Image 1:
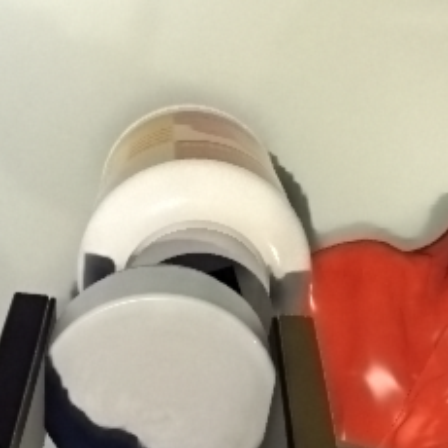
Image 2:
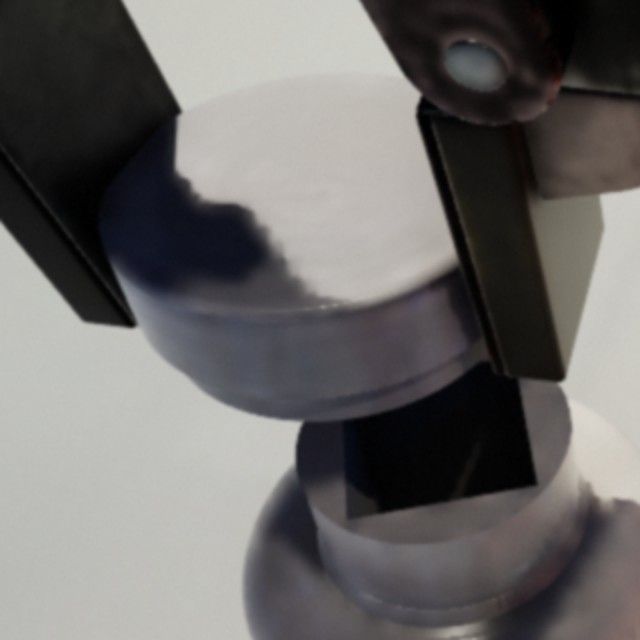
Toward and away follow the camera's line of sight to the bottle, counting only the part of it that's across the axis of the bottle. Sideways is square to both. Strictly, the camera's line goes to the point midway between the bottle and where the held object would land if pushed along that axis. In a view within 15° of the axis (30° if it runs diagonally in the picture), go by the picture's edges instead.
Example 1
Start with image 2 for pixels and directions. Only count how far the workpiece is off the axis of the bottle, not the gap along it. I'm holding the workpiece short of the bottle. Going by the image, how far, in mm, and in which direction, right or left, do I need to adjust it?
5.5 mm, right
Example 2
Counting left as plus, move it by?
-5.5 mm
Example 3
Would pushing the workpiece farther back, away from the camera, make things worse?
Yes
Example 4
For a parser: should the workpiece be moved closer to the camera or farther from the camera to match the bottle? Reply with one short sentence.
It should be moved closer to the camera.
